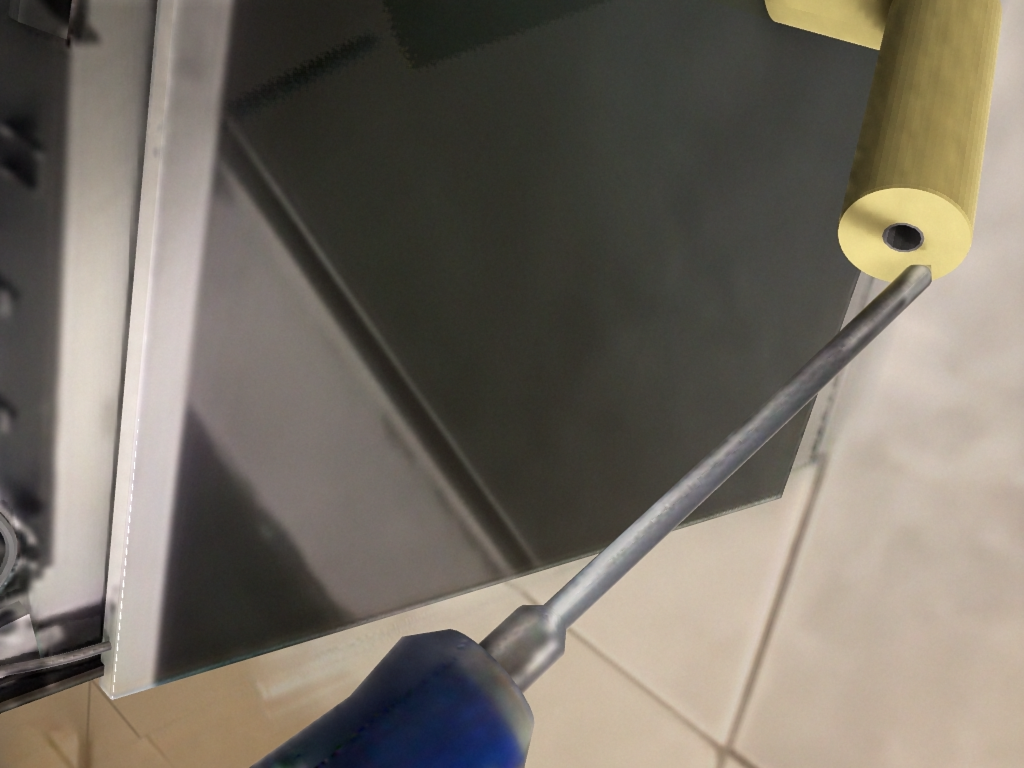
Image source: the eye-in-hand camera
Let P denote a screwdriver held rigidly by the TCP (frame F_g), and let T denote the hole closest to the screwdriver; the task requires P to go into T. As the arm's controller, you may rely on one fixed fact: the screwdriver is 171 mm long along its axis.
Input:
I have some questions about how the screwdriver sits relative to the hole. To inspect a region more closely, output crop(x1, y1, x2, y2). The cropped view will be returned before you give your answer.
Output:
crop(764, 200, 1024, 460)
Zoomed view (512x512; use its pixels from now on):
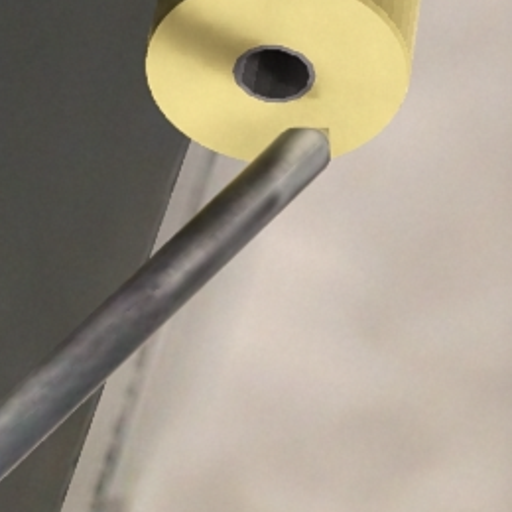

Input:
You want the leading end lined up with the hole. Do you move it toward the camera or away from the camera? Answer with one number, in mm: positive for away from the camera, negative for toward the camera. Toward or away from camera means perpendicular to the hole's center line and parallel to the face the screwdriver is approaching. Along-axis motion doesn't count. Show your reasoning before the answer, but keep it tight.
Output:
Leading end at [328, 127], hole at [273, 74]
Gap along the axis ≈ 2.3 mm
Pushed straight in, it lands at [332, 104]
Its miss has a component of 23.0 px away from the camera
Scale that way ≈ 10.66 px/mm
Offset = 23.0 / 10.66 = 2.2 mm
Answer: -2.2

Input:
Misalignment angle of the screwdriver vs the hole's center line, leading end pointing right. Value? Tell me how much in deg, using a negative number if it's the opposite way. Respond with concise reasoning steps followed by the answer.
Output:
Leading end at [328, 127]
30 mm back along its center line: [77, 372]
If it were straight, that would be at [275, 454]
The difference has a component of 209.1 px left
At about 16.42 px/mm, that's 209.1 / 16.42 = 12.7 mm
Its rear end leans asin(12.7 / 30) = 25° that way, so its leading end points right
Answer: 25

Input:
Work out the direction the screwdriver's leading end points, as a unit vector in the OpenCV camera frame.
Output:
[0.69, -0.57, 0.44]

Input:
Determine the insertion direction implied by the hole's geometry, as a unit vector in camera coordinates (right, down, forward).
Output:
[0.32, -0.74, 0.59]

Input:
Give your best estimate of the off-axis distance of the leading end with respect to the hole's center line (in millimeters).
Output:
4.7 mm
